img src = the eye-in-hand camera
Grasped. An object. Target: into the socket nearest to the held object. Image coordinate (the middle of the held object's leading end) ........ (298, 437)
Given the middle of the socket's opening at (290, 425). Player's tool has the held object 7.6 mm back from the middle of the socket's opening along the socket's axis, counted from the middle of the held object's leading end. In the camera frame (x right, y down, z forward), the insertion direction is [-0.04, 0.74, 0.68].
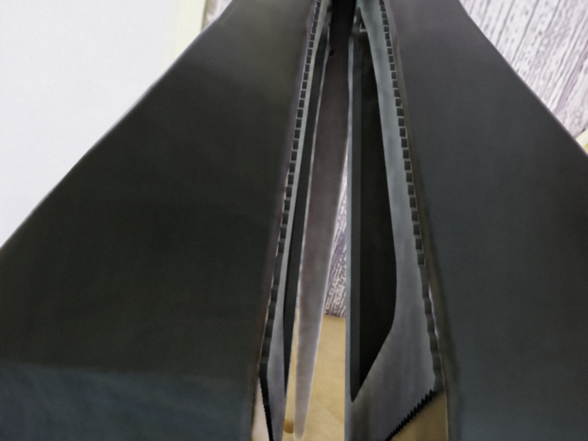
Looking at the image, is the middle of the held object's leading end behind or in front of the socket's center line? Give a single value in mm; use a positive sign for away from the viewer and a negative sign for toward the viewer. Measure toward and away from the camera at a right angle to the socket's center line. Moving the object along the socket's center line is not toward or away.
-9.0
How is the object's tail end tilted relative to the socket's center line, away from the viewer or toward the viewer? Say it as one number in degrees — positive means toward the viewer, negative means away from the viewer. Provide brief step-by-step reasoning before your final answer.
Leading end at (298, 437)
50 mm back along its center line: (304, 381)
If it were straight, that would be at (305, 351)
The difference has a component of 27.9 px toward the viewer
At about 2.74 px/mm, that's 27.9 / 2.74 = 10.2 mm
Its tail end leans asin(10.2 / 50) = 12° that way, so its leading end points away from the viewer
Answer: 12
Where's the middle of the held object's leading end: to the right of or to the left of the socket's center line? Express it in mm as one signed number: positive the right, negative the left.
3.4
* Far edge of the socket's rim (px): (290, 417)
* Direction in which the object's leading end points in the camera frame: [-0.03, 0.58, 0.81]
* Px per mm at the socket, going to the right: 2.7
